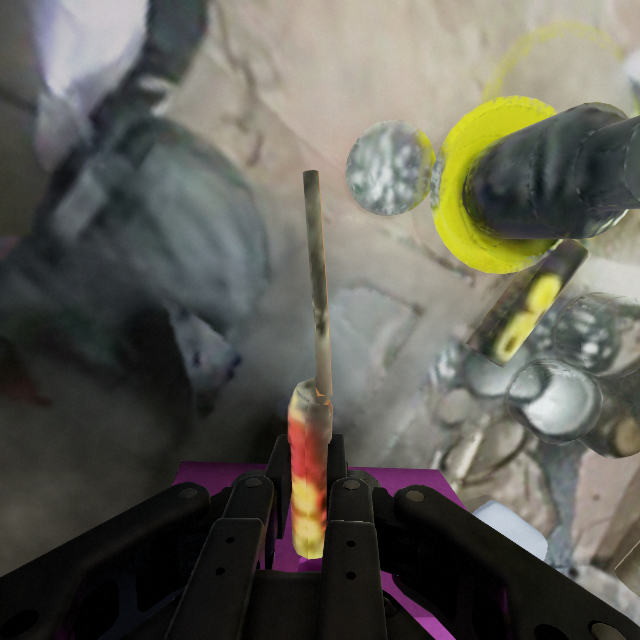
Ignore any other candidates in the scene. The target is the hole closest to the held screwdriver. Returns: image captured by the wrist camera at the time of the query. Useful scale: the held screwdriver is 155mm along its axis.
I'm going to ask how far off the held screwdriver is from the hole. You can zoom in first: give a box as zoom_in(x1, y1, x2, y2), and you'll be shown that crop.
zoom_in(170, 360, 450, 640)
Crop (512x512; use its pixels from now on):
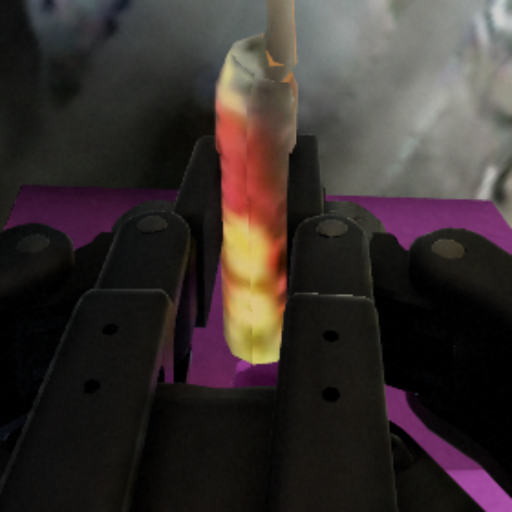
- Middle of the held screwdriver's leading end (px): [261, 333]
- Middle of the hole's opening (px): [271, 383]
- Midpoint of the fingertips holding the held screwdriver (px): [258, 177]
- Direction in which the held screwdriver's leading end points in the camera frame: [0.02, 0.97, 0.23]
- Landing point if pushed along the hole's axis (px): [255, 381]
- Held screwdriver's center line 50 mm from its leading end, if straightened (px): [286, 145]
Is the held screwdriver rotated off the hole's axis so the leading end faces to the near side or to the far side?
Far side
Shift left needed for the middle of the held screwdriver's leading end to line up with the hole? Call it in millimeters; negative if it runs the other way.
-4.1
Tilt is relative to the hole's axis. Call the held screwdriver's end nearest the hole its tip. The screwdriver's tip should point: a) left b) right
a
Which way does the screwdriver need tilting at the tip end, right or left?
Left
